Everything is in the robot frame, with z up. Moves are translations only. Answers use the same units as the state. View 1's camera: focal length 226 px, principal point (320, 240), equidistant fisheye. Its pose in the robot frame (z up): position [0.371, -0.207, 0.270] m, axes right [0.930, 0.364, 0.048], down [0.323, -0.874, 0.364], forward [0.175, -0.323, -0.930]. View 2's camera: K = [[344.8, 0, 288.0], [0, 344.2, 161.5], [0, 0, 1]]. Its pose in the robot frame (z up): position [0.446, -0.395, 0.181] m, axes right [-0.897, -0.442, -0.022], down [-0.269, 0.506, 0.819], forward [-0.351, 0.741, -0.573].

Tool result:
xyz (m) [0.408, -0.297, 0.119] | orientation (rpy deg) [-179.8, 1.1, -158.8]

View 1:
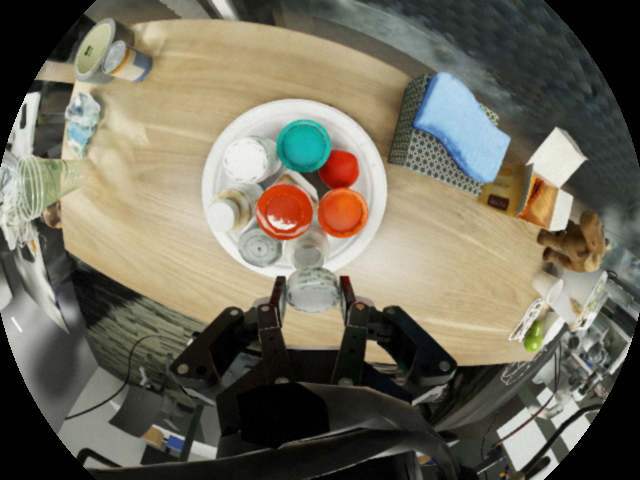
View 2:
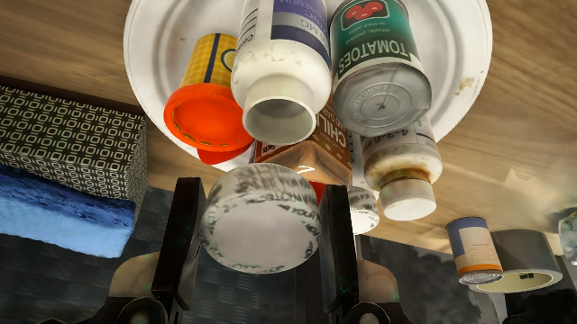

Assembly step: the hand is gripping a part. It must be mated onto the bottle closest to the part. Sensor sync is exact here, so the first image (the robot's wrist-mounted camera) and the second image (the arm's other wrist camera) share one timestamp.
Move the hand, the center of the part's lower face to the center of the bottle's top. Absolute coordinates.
[0.404, -0.299, 0.081]

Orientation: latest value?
[-179.8, 1.1, -158.8]
